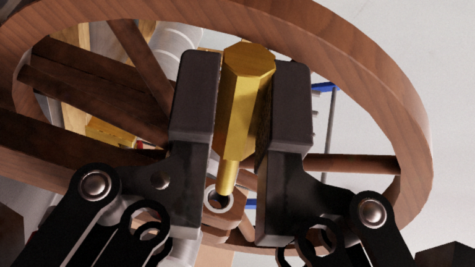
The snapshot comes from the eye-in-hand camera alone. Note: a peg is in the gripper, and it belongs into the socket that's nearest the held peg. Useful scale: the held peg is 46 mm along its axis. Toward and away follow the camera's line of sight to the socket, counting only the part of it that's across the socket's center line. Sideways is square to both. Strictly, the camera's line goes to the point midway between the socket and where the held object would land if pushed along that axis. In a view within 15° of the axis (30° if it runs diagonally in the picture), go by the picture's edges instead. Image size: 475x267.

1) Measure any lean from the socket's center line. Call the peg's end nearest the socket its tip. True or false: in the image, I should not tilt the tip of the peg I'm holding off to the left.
False

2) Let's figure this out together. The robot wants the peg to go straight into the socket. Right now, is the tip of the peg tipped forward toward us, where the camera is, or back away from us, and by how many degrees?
Forward toward us, 5 degrees.
